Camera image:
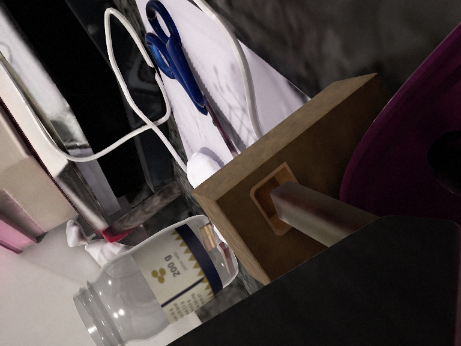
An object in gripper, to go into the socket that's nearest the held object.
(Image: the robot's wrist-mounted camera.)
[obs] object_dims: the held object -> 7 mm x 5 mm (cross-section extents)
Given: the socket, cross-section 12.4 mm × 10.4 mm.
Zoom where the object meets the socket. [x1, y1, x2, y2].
[150, 66, 430, 346]
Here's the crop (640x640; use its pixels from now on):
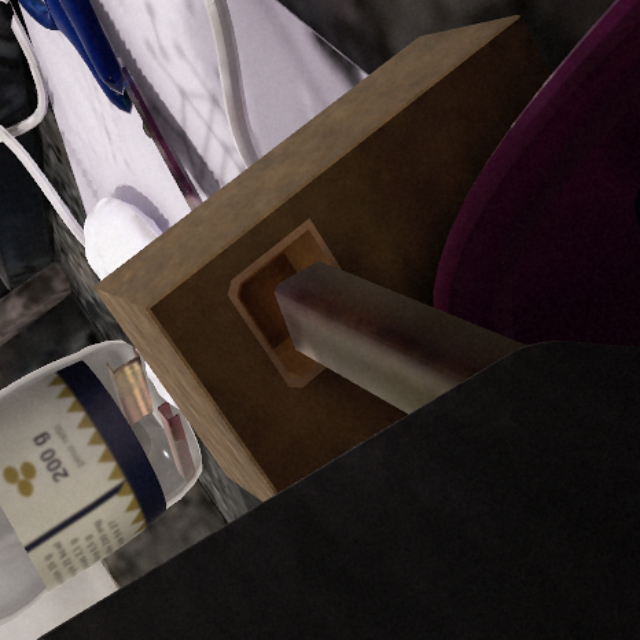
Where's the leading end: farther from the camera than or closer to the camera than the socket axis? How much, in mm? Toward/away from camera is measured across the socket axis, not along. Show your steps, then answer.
Leading end at (307,307), socket at (301,306)
Gap along the axis ≈ 13.8 mm
Pushed straight in, it lands at (244,290)
Its miss has a component of 59.2 px closer to the camera
Scale that way ≈ 8.77 px/mm
Offset = 59.2 / 8.77 = 6.8 mm
Answer: closer, 6.8 mm
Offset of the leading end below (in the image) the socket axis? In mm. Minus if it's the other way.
-0.1
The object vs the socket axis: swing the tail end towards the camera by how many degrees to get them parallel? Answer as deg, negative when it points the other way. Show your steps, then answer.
If it were straight, the object would be seen about 28° from end-on
It's seen about 35° from end-on
Its tail end leans 35 - 28 = 7° farther from the camera, so its leading end points closer to the camera
Answer: 7
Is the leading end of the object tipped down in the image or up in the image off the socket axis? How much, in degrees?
up, 6°
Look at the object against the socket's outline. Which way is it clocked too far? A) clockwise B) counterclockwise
A
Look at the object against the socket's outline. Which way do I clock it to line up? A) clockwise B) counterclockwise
B
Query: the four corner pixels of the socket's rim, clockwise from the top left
(232,289), (308,228), (367,322), (295,384)
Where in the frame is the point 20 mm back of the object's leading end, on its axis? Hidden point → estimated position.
(454,380)
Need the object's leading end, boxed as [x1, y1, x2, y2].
[272, 260, 342, 354]
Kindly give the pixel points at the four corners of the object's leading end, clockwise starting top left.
(272,287), (318,260), (342,326), (297,354)
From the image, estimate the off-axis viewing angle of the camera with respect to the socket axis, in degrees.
28°
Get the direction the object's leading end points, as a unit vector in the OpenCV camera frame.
[-0.41, -0.20, 0.89]
